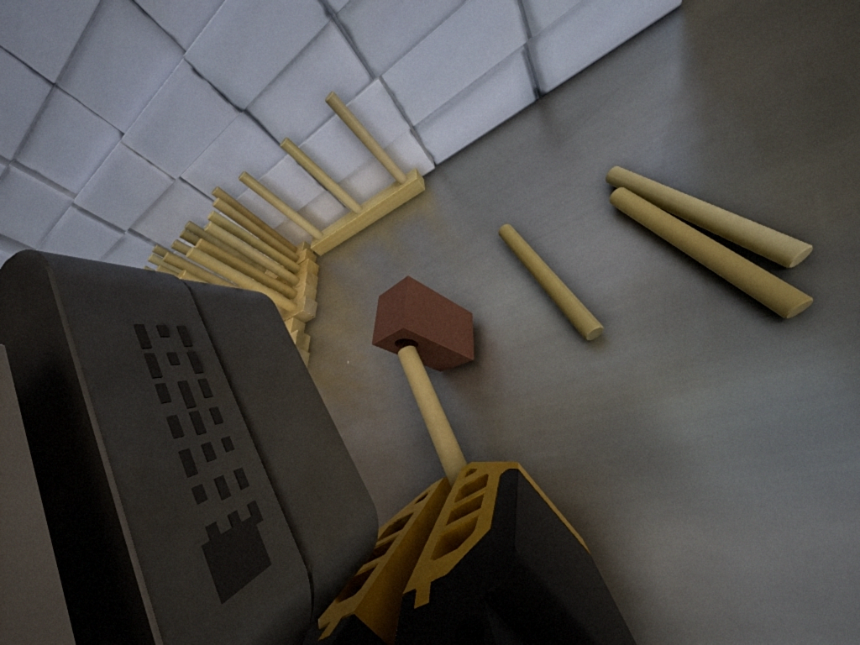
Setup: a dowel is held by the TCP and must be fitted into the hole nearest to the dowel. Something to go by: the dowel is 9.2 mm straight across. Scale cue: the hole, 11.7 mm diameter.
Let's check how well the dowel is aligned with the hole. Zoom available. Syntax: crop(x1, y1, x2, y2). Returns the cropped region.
crop(360, 320, 460, 420)
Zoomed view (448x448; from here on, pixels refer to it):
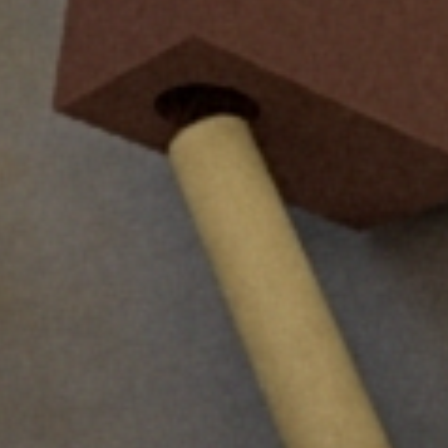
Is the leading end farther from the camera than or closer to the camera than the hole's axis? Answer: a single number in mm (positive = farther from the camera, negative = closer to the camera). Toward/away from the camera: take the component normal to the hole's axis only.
-0.3
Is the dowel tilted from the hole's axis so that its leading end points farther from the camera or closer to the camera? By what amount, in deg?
6 degrees farther
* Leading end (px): x=206, y=137
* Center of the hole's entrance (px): x=207, y=108
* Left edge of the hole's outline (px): x=152, y=104
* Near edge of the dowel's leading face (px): x=206, y=115
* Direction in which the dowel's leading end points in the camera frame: [-0.38, -0.77, 0.52]
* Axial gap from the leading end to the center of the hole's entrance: 3.6 mm
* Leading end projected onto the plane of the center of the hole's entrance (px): x=208, y=108
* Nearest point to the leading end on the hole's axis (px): x=204, y=138
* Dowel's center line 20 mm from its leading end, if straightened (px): x=191, y=318
